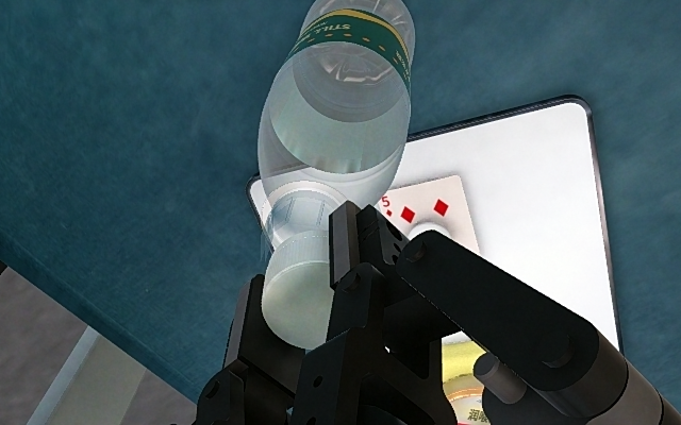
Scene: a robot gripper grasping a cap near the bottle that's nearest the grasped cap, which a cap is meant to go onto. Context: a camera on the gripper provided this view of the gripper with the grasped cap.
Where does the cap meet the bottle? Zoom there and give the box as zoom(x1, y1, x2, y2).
zoom(230, 110, 480, 360)
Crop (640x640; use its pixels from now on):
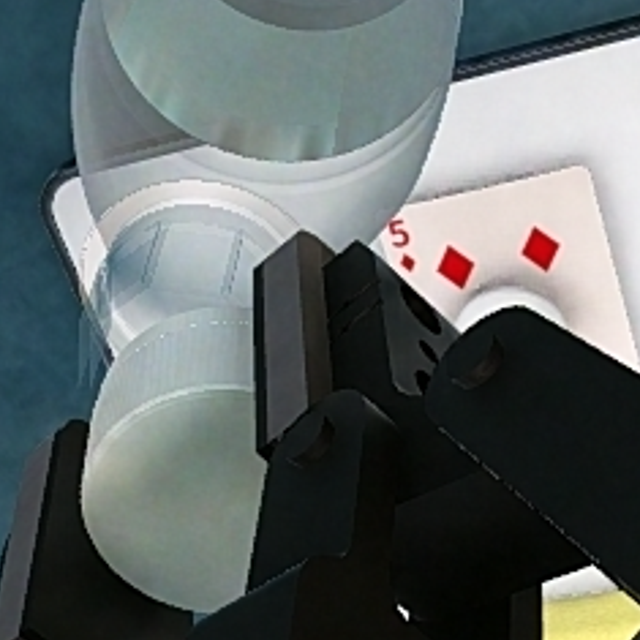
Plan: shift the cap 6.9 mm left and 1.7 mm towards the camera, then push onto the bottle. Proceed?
Not yet. Tilt the cap's rear end 5.7° left and 3.1° away from the camera, pivoting on its leading end. Then make that move, and slide it straight on.
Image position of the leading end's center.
(230, 417)
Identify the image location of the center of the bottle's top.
(180, 369)
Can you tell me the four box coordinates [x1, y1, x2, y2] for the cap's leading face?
[97, 305, 362, 520]
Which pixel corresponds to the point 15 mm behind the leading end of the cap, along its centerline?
(227, 499)
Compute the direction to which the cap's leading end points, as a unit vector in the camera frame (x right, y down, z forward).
[-0.01, -0.51, 0.86]
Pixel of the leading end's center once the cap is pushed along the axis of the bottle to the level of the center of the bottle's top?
(235, 394)
